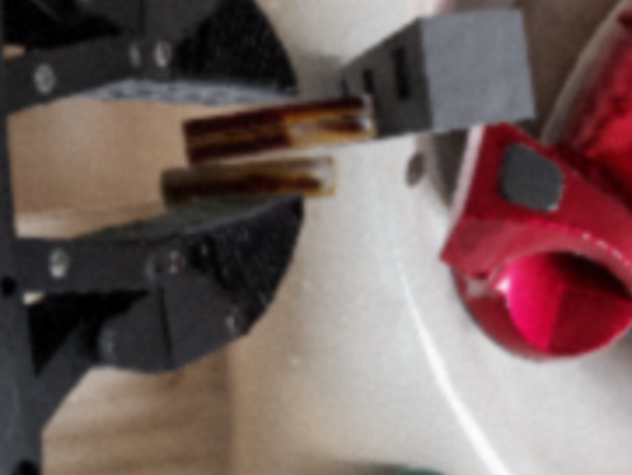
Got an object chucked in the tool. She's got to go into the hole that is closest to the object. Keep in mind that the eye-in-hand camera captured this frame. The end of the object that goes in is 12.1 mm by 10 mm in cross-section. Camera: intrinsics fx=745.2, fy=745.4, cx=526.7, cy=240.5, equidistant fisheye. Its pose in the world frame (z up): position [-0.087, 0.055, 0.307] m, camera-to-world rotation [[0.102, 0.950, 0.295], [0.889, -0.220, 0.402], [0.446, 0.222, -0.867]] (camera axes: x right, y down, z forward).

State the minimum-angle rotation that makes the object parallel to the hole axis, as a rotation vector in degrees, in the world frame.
[-1, 0, 1]
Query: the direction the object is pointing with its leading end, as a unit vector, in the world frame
[0.05, 1.00, 0.01]
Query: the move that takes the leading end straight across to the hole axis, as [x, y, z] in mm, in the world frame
[-7.8, 0.3, -8.4]
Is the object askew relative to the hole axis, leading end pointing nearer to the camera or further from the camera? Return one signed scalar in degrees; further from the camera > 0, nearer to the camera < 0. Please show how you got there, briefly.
If it were straight, the object would be seen about 76° from end-on
It's seen about 77° from end-on
Its rear end leans 77 - 76 = 1° further from the camera, so its leading end points nearer to the camera
So: -1
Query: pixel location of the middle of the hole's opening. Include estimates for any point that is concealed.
(369, 88)
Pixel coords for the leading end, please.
(371, 117)
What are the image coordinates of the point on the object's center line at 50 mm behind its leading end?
(197, 142)
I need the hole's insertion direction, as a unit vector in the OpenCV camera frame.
[0.89, -0.18, 0.41]
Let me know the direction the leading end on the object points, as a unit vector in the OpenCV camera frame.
[0.90, -0.17, 0.41]
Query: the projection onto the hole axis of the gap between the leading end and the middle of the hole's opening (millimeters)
2.5 mm
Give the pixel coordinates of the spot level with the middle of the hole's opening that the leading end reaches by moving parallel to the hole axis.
(379, 115)
